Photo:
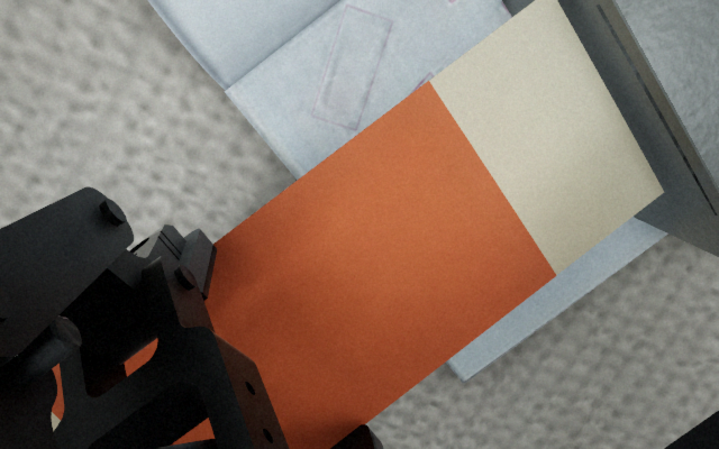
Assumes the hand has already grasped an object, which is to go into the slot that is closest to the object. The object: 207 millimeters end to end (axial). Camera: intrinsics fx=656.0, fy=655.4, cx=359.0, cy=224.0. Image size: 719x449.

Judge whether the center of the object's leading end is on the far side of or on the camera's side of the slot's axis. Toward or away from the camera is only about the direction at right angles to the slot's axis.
Far side
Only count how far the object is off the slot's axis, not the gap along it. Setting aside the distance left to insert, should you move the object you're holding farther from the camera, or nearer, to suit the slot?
Nearer
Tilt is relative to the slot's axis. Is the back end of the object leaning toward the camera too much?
Yes
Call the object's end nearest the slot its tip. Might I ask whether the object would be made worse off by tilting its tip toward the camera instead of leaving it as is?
No
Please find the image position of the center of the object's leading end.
(610,96)
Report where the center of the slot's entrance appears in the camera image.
(661,116)
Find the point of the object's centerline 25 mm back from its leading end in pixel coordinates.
(538,151)
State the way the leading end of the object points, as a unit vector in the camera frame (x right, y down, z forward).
[0.79, -0.61, 0.02]
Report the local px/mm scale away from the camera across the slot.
1.6
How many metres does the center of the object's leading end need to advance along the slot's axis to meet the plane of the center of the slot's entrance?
0.0047 m
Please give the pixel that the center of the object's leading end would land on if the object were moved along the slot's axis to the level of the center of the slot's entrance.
(624,85)
